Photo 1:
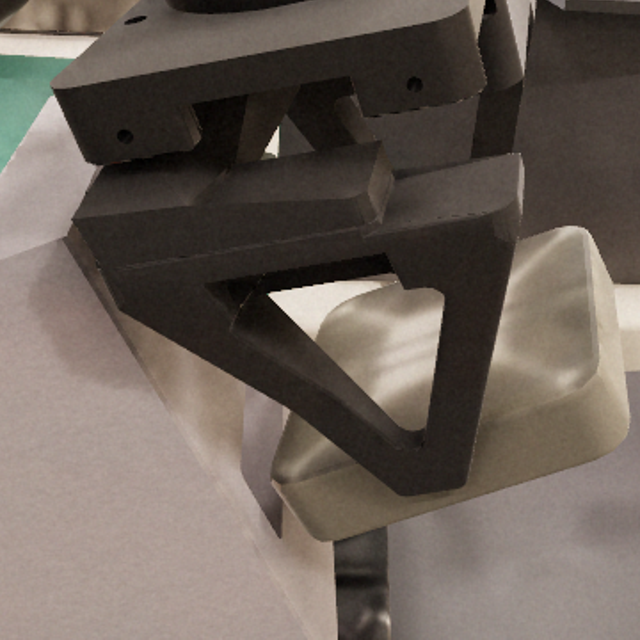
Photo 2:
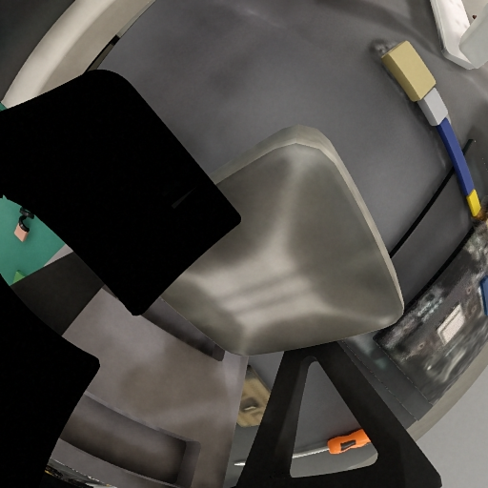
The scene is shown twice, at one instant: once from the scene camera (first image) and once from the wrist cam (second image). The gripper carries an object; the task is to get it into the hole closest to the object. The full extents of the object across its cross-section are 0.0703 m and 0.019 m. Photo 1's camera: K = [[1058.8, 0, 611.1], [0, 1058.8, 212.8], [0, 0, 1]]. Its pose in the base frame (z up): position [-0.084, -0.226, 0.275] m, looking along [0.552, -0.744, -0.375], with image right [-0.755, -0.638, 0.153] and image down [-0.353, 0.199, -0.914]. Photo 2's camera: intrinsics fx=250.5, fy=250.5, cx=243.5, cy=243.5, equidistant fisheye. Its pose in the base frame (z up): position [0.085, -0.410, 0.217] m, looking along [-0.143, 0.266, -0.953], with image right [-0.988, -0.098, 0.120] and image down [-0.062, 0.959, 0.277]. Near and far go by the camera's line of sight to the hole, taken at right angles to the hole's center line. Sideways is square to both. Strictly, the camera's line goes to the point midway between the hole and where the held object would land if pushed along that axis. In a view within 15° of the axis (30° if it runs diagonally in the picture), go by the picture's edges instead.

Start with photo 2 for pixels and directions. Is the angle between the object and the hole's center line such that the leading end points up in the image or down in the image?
up

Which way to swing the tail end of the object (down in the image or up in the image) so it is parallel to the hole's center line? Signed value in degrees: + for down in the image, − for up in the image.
-15

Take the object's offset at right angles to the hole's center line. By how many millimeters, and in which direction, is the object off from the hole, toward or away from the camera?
4 mm away from the camera

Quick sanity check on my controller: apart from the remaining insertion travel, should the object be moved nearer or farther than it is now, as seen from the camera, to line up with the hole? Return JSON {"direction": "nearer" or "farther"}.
{"direction": "nearer"}
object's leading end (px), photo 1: (314, 416)
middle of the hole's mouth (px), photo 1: (264, 412)
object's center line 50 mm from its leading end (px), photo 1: (506, 353)
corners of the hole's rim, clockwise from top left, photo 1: (251, 305), (283, 366), (281, 543), (240, 473)
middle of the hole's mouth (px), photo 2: (162, 304)
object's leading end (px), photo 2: (188, 298)
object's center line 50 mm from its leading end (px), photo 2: (296, 260)
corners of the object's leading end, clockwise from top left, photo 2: (146, 231), (238, 322), (228, 355), (120, 262)
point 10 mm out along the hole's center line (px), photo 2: (171, 295)
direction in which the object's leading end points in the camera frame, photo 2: [-0.78, 0.36, 0.52]
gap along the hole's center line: 12 mm
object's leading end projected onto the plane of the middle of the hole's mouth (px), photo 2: (176, 309)
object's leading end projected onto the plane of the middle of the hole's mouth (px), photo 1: (267, 434)

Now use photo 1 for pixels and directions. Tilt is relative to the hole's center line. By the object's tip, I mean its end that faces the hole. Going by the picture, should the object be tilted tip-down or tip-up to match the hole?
tip-down

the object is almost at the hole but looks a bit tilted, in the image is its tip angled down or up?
its tip is angled up.

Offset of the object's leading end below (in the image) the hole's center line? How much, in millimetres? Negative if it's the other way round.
+5

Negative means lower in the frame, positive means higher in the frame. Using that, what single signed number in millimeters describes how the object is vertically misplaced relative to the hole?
-5 mm
